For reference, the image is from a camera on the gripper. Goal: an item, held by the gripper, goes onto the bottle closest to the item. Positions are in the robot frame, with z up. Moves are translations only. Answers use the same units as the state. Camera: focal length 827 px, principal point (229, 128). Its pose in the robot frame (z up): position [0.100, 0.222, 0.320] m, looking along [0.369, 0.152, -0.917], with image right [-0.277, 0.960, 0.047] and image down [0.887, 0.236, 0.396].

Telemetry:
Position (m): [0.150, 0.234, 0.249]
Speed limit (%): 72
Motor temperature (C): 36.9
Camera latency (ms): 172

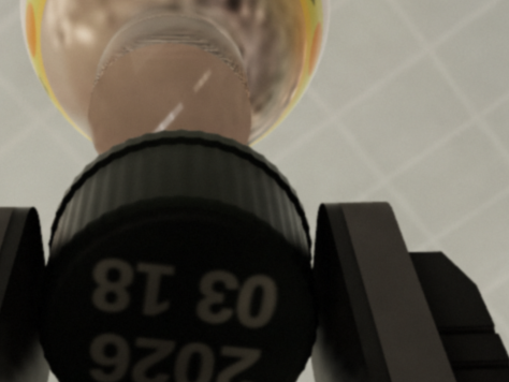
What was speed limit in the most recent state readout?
72%

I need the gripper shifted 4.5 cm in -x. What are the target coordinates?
[0.105, 0.234, 0.249]

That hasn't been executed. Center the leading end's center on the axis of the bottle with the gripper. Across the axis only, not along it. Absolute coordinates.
[0.148, 0.231, 0.249]
